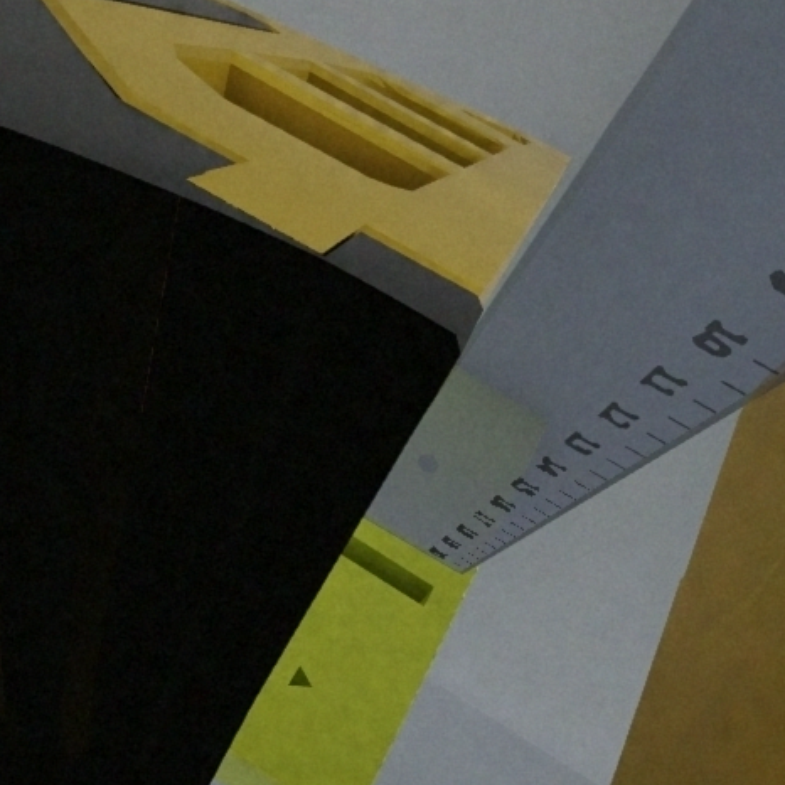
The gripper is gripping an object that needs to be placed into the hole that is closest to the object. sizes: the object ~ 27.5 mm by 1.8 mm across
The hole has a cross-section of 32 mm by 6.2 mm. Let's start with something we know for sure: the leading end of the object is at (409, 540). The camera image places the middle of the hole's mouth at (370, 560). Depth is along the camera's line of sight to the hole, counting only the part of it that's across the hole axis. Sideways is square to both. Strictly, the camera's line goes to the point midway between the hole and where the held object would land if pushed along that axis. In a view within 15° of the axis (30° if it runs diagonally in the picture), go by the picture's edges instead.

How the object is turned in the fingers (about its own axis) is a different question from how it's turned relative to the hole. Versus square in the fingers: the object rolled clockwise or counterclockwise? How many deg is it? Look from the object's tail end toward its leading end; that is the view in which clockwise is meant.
Clockwise, 1°

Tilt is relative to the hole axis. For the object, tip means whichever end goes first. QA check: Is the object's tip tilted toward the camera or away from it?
The tip is tilted 17° away from the camera.

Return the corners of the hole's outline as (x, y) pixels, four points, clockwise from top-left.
(319, 514), (434, 586), (423, 606), (307, 533)

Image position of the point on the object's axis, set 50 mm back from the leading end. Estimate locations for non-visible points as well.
(481, 472)

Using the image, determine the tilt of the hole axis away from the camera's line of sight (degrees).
32°

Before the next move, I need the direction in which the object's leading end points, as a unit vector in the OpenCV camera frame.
[-0.13, 0.29, 0.95]

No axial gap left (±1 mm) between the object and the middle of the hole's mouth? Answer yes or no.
No

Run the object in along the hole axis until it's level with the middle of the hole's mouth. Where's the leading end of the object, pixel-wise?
(386, 570)

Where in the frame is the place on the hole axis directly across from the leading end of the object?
(392, 528)

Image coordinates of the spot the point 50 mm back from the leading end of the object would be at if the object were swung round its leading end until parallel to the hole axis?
(511, 403)
